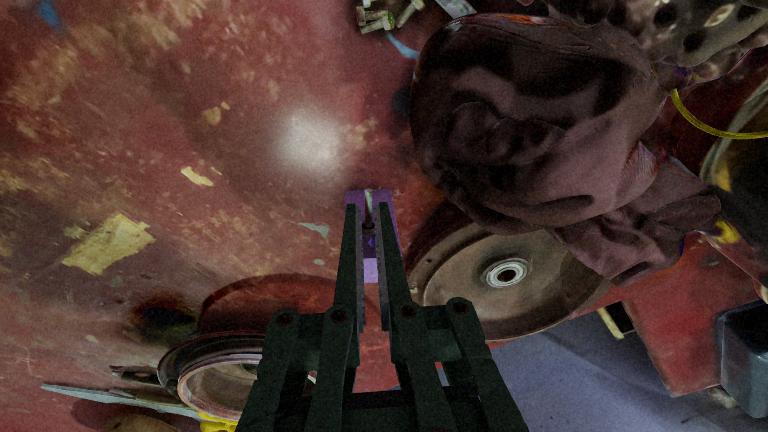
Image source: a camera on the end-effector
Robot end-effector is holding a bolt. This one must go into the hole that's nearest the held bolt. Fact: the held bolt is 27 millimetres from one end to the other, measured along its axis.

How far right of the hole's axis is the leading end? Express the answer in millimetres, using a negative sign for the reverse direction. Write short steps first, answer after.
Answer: Leading end at (368, 230), hole at (376, 242)
Gap along the axis ≈ 15.1 mm
Pushed straight in, it lands at (368, 249)
Its miss has a component of 7.3 px left
Scale that way ≈ 1.63 px/mm
Offset = 7.3 / 1.63 = 4.5 mm
So: -4.5
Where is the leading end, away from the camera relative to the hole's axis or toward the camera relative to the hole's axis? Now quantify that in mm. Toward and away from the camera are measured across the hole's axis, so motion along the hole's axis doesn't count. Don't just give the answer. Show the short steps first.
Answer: Leading end at (368, 230), hole at (376, 242)
Gap along the axis ≈ 15.1 mm
Pushed straight in, it lands at (368, 249)
Its miss has a component of 6.8 px toward the camera
Scale that way ≈ 1.15 px/mm
Offset = 6.8 / 1.15 = 5.9 mm
So: toward, 5.9 mm
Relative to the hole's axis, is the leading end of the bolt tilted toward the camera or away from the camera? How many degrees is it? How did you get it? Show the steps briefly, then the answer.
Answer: Leading end at (368, 230)
20 mm back along its center line: (367, 201)
If it were straight, that would be at (367, 203)
The difference has a component of 2.7 px away from the camera
At about 1.13 px/mm, that's 2.7 / 1.13 = 2.4 mm
Its rear end leans asin(2.4 / 20) = 7° that way, so its leading end points toward the camera
So: toward, 7 degrees
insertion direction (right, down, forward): [-0.01, 0.76, 0.64]
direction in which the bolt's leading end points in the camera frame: [0.00, 0.84, 0.55]
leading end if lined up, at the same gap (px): (375, 223)
